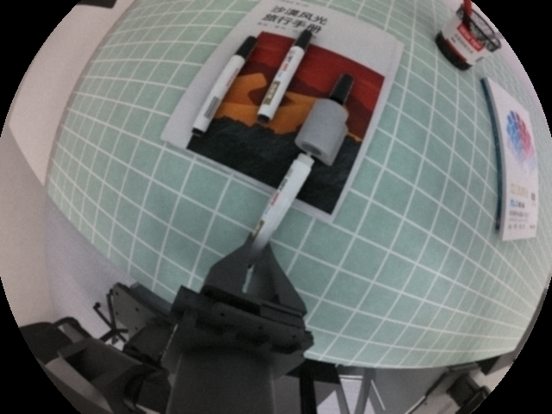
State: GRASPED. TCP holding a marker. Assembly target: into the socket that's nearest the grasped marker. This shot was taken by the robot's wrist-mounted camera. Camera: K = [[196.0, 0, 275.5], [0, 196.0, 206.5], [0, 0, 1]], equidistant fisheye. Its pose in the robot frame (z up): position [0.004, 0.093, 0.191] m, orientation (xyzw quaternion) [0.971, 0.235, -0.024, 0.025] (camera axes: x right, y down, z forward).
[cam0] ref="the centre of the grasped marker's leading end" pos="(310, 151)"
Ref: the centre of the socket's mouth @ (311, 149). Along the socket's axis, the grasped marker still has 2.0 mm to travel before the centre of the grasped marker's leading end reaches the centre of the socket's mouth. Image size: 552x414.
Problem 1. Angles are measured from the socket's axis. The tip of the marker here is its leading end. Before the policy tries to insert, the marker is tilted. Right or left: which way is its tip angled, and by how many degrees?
Right, 3.0 degrees
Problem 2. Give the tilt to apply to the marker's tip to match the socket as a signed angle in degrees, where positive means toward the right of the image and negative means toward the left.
-3.0°
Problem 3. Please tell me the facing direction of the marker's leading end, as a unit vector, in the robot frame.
[0.05, 1.00, 0.03]
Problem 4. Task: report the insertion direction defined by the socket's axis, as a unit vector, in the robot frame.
[0.00, 1.00, 0.00]
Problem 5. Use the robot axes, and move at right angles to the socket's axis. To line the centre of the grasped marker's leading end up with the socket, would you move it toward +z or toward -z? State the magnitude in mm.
Hard to tell from this view: probably between 4 mm -z and 9 mm +z. I'd look again from closer, or from another side.
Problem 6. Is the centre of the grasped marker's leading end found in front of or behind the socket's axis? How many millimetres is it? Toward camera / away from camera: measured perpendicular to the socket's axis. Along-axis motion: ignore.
Hard to tell from this view: somewhere between 10 mm in front and 4 mm behind. I'd look again from closer, or from another side.
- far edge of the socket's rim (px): (310, 152)
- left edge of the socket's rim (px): (301, 144)
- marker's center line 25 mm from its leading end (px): (295, 176)
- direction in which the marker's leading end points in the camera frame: [0.50, -0.86, -0.09]
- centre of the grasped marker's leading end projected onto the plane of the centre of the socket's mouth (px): (311, 149)
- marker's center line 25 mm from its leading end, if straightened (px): (297, 177)
